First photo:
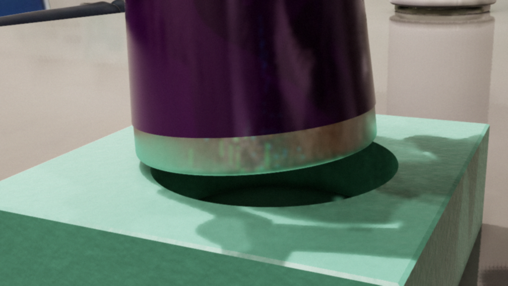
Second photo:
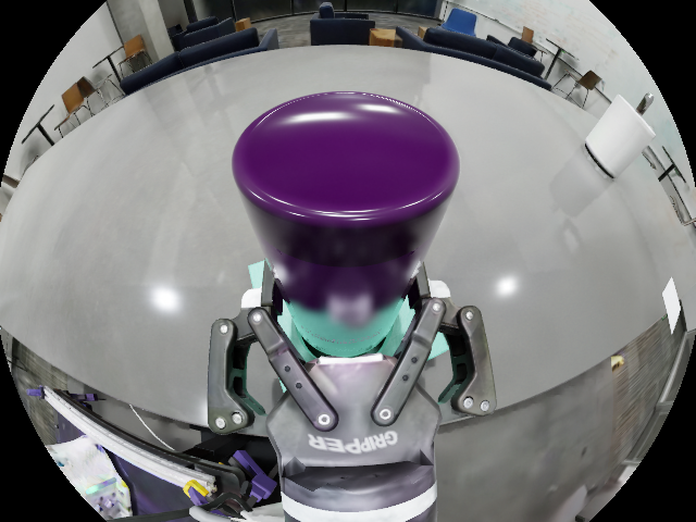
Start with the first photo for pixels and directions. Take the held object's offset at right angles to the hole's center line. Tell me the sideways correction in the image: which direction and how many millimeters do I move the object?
Right, 6 mm
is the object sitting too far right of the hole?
no
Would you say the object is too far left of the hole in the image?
Yes
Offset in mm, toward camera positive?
-5 mm
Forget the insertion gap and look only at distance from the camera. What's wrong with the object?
Too far from the camera.
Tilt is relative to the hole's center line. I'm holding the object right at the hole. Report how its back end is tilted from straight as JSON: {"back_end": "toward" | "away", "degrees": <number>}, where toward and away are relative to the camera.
{"back_end": "away", "degrees": 3}
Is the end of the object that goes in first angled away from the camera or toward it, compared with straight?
toward
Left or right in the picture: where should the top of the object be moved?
Right
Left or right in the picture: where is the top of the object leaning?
Left
